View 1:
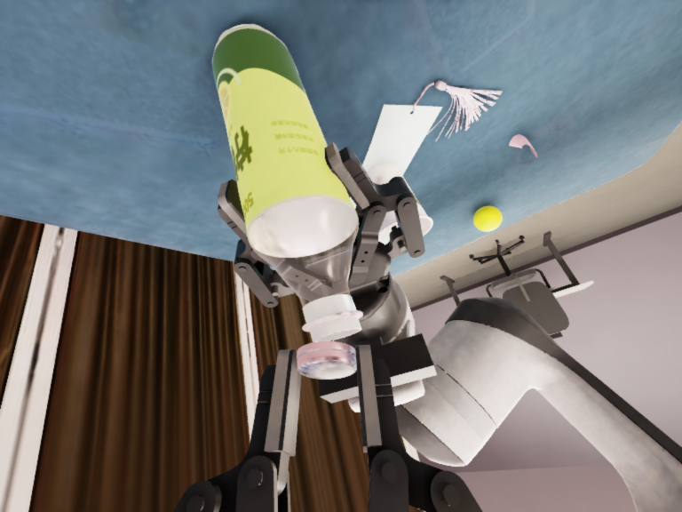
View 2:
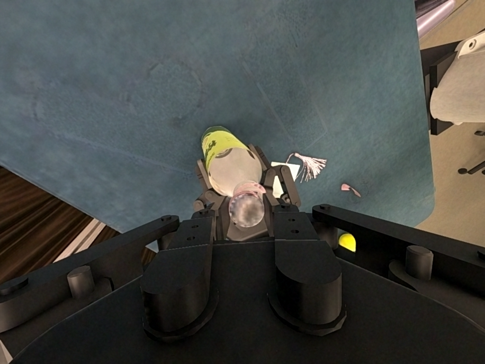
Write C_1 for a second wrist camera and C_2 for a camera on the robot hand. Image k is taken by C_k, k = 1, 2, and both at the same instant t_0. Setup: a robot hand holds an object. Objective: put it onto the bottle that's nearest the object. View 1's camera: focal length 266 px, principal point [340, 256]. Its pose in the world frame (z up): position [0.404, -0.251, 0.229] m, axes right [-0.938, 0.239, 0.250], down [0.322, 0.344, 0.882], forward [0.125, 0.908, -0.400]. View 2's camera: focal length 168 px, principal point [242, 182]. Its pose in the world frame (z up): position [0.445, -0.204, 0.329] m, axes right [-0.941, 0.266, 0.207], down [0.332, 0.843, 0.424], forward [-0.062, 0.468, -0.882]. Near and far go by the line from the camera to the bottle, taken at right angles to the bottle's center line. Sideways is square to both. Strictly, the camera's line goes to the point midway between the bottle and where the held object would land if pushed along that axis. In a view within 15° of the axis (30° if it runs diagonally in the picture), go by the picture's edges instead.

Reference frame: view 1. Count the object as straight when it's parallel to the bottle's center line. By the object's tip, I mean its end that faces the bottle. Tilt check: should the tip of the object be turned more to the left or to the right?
left

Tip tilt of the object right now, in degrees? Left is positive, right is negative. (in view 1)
-12°

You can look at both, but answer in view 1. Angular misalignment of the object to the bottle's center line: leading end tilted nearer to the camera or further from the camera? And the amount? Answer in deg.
further, 16°
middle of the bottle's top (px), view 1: [337, 336]
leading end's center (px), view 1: [326, 353]
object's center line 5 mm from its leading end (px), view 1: [326, 363]
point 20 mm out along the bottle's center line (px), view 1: [348, 379]
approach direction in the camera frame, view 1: [-0.25, -0.88, 0.40]
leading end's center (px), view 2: [246, 207]
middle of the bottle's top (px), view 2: [252, 202]
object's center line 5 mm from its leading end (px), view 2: [246, 209]
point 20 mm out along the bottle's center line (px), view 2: [259, 216]
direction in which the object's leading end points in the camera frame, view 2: [0.02, -0.17, 0.98]
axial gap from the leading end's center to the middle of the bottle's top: 0.0063 m
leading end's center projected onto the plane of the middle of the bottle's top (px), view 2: [244, 203]
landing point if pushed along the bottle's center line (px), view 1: [323, 339]

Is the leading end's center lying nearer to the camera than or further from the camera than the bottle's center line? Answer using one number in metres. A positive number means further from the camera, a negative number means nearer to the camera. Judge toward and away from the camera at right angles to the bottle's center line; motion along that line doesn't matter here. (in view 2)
-0.0030
